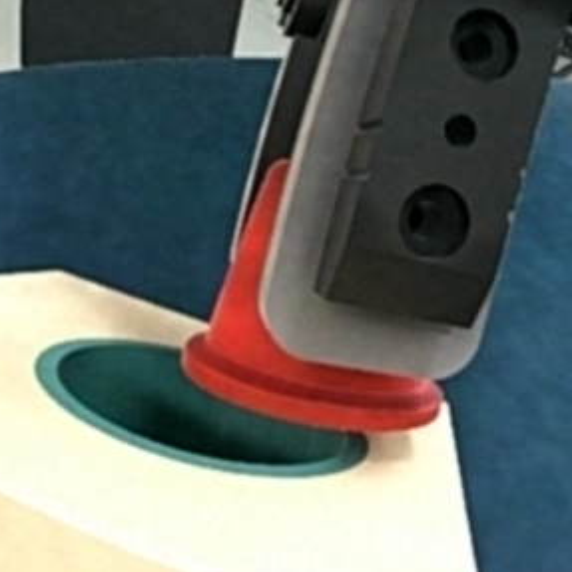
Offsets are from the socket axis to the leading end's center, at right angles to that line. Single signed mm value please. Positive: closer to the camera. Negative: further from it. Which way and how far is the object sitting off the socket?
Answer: -2.8
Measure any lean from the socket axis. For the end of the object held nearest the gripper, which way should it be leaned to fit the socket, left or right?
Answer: right
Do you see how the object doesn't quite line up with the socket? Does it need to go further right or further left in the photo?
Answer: It needs to go further left.
